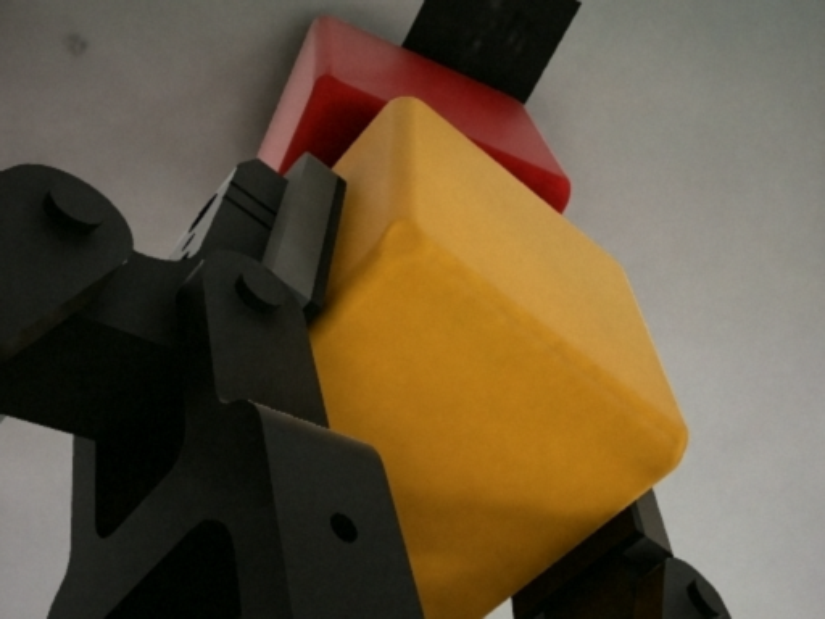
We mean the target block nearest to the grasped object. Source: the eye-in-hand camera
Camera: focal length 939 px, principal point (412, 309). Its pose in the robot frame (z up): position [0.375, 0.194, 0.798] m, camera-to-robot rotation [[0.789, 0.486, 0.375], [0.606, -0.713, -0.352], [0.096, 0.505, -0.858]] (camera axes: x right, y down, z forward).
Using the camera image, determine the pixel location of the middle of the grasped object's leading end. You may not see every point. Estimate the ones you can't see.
(421, 280)
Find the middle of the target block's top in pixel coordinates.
(395, 256)
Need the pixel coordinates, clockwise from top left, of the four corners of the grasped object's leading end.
(403, 82), (625, 265), (436, 438), (221, 295)
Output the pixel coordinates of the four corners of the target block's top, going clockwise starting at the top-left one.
(321, 79), (579, 190), (456, 399), (218, 319)
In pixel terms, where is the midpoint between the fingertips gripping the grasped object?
(428, 332)
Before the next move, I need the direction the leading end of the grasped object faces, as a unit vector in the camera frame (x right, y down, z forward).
[0.00, -0.52, 0.85]
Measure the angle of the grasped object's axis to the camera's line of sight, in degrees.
29.6 degrees
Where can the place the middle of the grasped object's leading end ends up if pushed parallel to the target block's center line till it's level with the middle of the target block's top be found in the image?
(416, 254)
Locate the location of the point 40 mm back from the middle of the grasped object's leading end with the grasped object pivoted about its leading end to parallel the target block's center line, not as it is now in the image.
(454, 429)
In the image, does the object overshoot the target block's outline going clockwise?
Yes.
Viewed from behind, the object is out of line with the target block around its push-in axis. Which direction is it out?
Clockwise
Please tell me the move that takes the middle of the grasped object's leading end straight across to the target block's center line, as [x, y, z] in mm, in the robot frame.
[-2.8, -2.2, 0.0]
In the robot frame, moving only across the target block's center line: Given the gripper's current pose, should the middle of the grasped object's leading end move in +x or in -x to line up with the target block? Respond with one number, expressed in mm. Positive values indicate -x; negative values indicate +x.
2.8
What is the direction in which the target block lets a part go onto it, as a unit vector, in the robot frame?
[0.00, 0.00, -1.00]
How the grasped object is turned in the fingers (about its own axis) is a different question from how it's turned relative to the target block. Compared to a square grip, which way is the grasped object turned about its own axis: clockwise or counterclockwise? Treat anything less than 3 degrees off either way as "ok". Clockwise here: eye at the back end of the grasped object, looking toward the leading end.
ok
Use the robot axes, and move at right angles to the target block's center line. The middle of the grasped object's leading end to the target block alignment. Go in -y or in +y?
-y
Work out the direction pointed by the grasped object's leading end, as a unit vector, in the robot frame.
[0.06, 0.07, -1.00]
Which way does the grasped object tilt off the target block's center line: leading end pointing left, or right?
right
